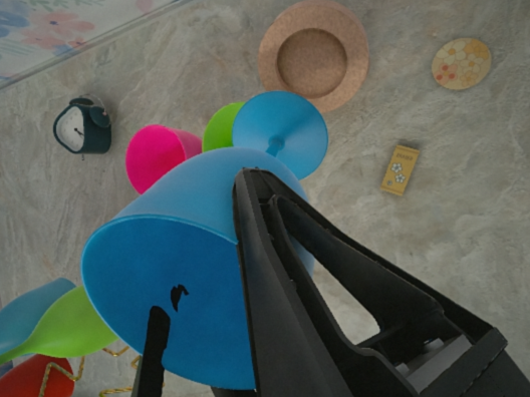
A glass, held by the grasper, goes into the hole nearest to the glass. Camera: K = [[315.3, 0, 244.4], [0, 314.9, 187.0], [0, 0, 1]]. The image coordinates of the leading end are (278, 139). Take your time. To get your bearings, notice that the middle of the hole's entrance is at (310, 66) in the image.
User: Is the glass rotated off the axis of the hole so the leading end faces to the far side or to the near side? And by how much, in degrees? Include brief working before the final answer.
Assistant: Leading end at (278, 139)
50 mm back along its center line: (263, 167)
If it were straight, that would be at (263, 181)
The difference has a component of 12.3 px to the near side
At about 1.13 px/mm, that's 12.3 / 1.13 = 10.9 mm
Its rear end leans asin(10.9 / 50) = 13° that way, so its leading end points to the far side
=> far side, 13°

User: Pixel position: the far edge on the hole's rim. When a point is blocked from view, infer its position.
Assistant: (299, 97)

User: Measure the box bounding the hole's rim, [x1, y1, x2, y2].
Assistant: [275, 28, 347, 99]

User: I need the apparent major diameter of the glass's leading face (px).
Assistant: 97 px

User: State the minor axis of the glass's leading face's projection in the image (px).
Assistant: 90 px

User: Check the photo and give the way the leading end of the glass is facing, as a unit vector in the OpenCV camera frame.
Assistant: [0.28, -0.48, 0.83]

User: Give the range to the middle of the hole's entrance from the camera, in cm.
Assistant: 38.3 cm

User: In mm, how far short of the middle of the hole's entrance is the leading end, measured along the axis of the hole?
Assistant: Can't tell exactly from this far: about 123 to 162 mm. A closer look would help.

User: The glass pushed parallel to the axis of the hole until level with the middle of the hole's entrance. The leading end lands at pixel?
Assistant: (304, 63)
